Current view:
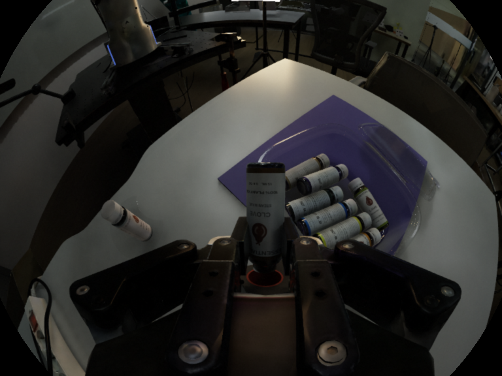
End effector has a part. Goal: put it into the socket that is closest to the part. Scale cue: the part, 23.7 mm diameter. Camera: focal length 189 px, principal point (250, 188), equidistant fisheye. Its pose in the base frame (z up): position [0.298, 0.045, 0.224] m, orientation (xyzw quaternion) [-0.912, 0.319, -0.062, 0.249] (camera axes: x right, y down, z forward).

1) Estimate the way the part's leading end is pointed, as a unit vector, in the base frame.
[-0.52, -0.63, -0.58]

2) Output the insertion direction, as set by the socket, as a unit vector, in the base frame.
[-0.54, -0.62, -0.57]

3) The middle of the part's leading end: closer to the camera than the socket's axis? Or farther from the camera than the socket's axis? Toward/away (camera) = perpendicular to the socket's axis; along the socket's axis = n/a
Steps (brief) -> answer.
Leading end at (264, 267), socket at (264, 276)
Gap along the axis ≈ 12.3 mm
Pushed straight in, it lands at (263, 282)
Its miss has a component of 5.4 px closer to the camera
Scale that way ≈ 0.72 px/mm
Offset = 5.4 / 0.72 = 7.5 mm
Answer: closer

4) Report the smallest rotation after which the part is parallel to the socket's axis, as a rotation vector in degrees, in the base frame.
[0, 1, -1]

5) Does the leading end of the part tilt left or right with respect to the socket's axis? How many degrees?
right, 1°

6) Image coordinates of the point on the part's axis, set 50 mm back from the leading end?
(265, 195)

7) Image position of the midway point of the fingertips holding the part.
(265, 230)

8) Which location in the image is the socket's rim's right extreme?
(281, 277)

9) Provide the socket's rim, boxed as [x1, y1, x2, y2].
[248, 268, 281, 285]

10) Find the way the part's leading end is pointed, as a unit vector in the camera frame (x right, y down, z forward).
[0.00, 0.99, 0.10]

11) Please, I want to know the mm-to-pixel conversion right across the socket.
1.3

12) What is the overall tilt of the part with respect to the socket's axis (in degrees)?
1°
